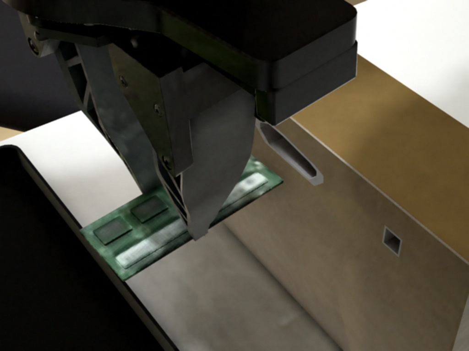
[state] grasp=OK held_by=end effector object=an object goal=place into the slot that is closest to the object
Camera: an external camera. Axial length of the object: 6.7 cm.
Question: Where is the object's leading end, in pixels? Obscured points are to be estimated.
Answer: [258, 161]
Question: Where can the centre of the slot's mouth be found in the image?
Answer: [287, 149]
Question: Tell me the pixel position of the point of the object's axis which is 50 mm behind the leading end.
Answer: [143, 229]
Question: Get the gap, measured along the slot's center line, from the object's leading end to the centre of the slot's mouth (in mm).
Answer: 10.7 mm
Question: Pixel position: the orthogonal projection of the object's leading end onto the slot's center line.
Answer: [263, 160]
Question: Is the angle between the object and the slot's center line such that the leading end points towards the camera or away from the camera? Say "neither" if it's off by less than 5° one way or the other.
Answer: neither
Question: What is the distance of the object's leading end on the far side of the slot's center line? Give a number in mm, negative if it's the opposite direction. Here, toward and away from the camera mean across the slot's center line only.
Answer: +3.6
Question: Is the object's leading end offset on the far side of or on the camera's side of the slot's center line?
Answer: Far side
